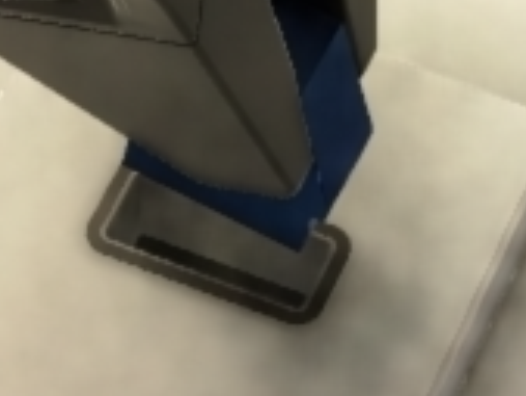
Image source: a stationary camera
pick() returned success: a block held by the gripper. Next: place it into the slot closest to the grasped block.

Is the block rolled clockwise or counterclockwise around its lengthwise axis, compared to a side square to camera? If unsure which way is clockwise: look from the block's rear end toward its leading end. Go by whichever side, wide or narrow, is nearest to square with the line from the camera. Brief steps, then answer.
Across its leading end, its midline runs from (137,136) to (315,225)
Square to the camera, that would run from (130,151) to (321,210)
So it's rolled about 11° clockwise
Final answer: Clockwise
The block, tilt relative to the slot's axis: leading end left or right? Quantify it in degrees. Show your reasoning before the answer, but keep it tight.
Leading end at (226,180)
10 mm back along its center line: (243,126)
If it were straight, that would be at (226,120)
The difference has a component of 17.4 px right
At about 11.29 px/mm, that's 17.4 / 11.29 = 1.5 mm
Its rear end leans asin(1.5 / 10) = 9° that way, so its leading end points left
Final answer: Left, 9°
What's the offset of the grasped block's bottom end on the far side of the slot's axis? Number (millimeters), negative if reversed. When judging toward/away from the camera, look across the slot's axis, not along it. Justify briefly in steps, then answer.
Leading end at (226,180), slot at (218,239)
Gap along the axis ≈ 5.2 mm
Pushed straight in, it lands at (226,211)
Its miss has a component of 28.2 px away from the camera
Scale that way ≈ 9.36 px/mm
Offset = 28.2 / 9.36 = 3.0 mm
Final answer: +3.0
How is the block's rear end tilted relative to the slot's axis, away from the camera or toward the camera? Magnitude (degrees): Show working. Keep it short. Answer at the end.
Leading end at (226,180)
10 mm back along its center line: (243,126)
If it were straight, that would be at (226,120)
The difference has a component of 4.6 px toward the camera
At about 9.49 px/mm, that's 4.6 / 9.49 = 0.5 mm
Its rear end leans asin(0.5 / 10) = 3° that way, so its leading end points away from the camera
Final answer: Toward, 3°
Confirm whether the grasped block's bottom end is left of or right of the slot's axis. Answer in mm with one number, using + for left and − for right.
-0.7
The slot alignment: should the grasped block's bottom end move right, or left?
Left
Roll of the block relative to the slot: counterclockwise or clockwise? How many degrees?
Clockwise, 2°
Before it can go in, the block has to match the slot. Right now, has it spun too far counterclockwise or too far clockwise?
clockwise
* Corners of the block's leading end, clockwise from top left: (153,108), (330,197), (299,253), (121,164)
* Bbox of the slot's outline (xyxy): [103, 170, 333, 309]
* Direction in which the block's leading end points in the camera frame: [-0.20, 0.51, 0.84]
